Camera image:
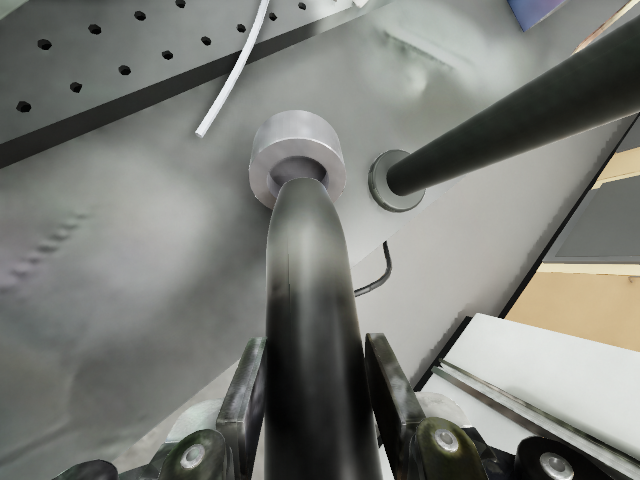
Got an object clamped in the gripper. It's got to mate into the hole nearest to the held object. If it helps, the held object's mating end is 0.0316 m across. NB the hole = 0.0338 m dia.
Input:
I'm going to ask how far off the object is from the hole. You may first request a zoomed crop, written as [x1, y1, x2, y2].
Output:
[160, 120, 480, 440]
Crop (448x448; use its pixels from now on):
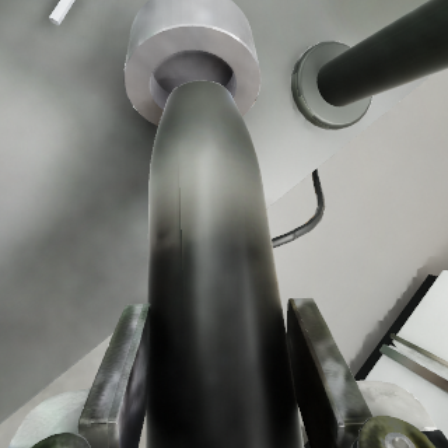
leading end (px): [199, 99]
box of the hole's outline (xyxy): [149, 50, 236, 119]
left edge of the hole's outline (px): [149, 89]
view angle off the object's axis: 52°
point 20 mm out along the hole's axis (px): [195, 125]
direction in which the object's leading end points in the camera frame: [-0.09, -0.89, 0.44]
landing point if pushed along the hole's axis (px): [199, 94]
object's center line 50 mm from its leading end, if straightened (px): [205, 209]
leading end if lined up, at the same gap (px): [193, 92]
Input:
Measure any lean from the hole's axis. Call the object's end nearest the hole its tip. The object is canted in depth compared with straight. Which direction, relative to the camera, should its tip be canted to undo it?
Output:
Away from the camera
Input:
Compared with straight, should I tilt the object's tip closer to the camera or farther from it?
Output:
Farther from the camera.
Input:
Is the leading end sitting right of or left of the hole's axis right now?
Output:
right
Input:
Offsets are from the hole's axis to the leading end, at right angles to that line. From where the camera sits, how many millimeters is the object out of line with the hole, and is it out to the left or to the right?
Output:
2.2 mm, to the right
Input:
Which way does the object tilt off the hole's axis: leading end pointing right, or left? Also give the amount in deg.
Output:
left, 1°
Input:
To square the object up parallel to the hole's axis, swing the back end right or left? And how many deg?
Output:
left, 1°
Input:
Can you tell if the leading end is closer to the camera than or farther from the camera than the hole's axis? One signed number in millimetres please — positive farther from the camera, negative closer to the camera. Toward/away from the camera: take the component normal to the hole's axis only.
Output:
+3.3
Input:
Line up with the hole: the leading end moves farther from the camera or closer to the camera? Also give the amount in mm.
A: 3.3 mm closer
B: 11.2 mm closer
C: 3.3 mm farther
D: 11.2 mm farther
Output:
A
